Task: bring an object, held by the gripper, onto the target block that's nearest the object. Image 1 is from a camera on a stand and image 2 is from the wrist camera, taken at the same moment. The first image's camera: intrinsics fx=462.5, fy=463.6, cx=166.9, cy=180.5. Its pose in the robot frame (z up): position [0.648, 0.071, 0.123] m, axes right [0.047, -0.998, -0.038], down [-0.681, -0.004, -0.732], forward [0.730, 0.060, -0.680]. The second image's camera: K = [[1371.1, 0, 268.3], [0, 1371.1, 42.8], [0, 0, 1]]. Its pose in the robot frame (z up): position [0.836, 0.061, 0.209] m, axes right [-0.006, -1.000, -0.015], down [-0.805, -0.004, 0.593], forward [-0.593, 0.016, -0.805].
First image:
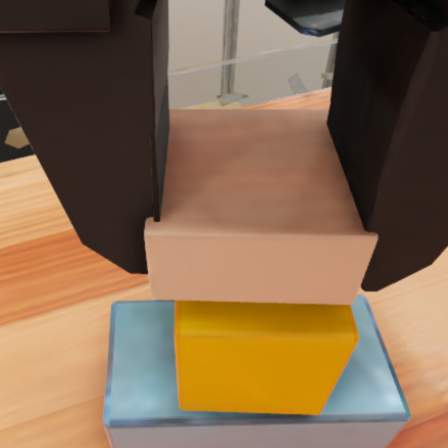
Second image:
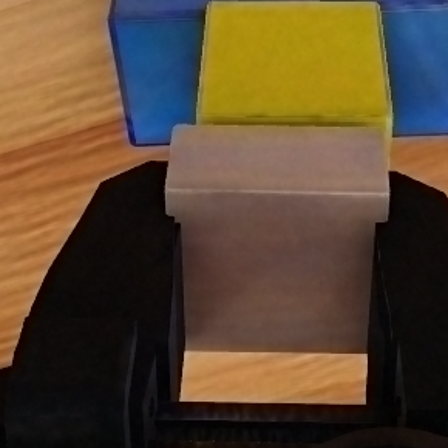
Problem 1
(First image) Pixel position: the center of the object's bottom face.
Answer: (244, 229)
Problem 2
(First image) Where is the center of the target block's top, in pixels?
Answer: (257, 258)
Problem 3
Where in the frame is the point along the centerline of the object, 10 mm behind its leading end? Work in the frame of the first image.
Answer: (249, 184)
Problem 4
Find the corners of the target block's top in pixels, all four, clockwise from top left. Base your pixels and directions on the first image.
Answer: (177, 197), (323, 198), (363, 340), (171, 335)
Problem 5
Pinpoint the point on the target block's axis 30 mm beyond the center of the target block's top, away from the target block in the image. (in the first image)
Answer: (279, 114)
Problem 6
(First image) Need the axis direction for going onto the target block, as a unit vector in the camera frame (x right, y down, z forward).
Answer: [0.04, 0.73, 0.68]
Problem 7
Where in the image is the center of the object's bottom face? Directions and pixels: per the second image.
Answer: (277, 206)
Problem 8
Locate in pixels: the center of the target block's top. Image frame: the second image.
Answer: (294, 193)
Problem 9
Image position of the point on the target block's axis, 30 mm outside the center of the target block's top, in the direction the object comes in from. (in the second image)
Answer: (294, 349)
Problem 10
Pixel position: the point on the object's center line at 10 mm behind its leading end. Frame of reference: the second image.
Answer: (276, 253)
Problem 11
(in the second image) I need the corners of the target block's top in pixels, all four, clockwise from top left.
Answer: (194, 115), (394, 117), (385, 264), (202, 263)
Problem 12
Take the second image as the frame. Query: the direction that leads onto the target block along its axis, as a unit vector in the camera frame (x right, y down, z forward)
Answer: [0.02, -0.59, 0.81]
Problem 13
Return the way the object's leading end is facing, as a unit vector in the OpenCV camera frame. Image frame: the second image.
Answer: [0.02, -0.56, 0.83]
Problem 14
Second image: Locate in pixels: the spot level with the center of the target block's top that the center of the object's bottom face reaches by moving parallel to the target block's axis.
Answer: (278, 182)
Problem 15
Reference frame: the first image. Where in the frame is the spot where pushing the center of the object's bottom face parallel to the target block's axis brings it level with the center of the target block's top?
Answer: (242, 248)
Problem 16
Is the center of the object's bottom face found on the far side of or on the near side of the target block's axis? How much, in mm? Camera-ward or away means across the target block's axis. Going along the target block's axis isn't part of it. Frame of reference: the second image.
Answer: near side, 2.2 mm
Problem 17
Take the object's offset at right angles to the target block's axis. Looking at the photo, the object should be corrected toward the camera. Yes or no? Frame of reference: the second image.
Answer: No
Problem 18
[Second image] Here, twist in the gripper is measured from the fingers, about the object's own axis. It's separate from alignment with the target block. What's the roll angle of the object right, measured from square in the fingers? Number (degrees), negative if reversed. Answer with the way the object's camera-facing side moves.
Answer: 0.0
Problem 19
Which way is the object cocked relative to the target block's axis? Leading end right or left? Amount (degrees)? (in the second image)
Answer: right, 0.1°
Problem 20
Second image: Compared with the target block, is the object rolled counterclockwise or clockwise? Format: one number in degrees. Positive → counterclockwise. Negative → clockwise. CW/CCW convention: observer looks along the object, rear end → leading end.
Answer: -0.7
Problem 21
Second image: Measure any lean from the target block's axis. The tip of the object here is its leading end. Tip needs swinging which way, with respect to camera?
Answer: Toward the camera.
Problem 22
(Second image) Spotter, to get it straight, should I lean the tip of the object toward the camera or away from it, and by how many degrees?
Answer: Toward the camera, 2.5°
